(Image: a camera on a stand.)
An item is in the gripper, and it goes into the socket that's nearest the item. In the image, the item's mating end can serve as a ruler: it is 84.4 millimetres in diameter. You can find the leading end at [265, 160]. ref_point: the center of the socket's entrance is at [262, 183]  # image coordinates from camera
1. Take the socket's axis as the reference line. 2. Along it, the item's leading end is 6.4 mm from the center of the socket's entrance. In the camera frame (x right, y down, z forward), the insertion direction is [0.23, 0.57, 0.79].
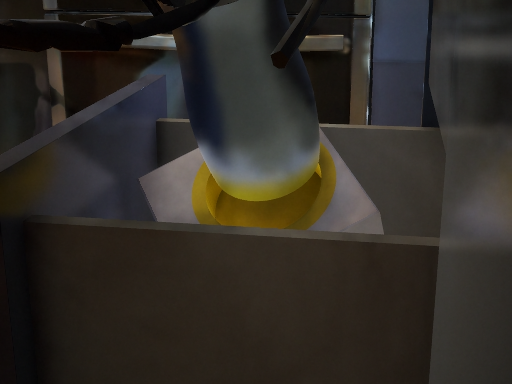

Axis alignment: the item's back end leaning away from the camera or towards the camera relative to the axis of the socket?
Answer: away

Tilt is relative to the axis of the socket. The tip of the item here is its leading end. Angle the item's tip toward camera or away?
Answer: away

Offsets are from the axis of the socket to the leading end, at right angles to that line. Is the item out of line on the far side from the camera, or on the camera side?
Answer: On the far side from the camera, 13.7 mm.

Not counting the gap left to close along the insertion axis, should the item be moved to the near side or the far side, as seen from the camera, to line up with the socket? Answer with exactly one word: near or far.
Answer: near
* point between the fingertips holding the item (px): [173, 10]
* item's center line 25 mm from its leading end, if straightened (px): [257, 139]
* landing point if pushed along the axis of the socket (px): [267, 166]
